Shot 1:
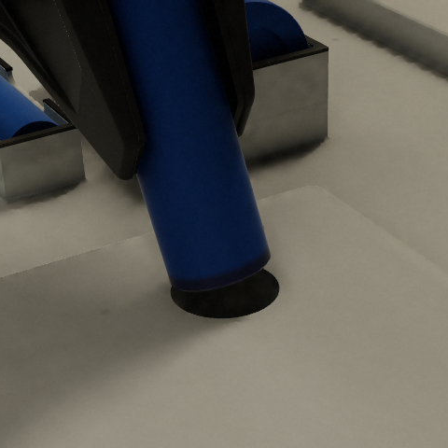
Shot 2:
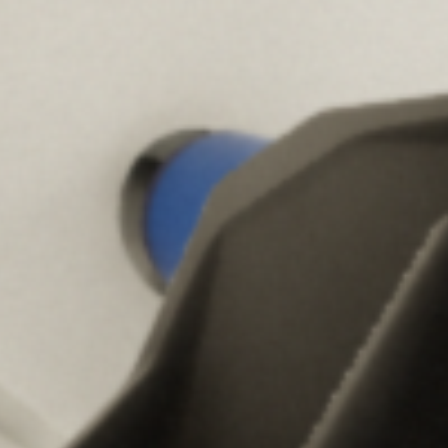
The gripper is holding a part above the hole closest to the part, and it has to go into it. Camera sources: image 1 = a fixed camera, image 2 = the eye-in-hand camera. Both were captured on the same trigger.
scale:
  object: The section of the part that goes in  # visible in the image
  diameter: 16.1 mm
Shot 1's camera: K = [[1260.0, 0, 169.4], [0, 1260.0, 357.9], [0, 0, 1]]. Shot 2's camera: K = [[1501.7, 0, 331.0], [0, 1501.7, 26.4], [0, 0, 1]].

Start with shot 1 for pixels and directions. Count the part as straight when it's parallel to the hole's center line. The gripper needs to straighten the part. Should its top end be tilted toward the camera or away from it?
toward

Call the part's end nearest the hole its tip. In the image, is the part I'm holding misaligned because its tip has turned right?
Yes

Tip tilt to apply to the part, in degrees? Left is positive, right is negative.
+13°

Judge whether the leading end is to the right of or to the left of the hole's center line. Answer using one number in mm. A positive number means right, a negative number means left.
-0.4
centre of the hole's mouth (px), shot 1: (224, 288)
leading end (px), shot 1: (221, 270)
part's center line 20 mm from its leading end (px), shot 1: (185, 148)
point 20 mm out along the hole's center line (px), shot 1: (219, 172)
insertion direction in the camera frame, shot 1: [0.06, 0.83, 0.56]
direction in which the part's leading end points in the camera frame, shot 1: [0.28, 0.88, 0.38]
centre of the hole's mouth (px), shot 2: (202, 217)
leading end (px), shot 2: (221, 216)
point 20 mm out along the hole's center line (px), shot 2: (314, 181)
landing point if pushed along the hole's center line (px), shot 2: (204, 221)
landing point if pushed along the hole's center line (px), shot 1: (221, 288)

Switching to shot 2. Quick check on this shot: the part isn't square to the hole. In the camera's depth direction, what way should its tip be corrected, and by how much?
Toward the camera, 9°

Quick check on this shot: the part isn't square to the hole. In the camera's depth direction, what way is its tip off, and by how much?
Away from the camera, 9°
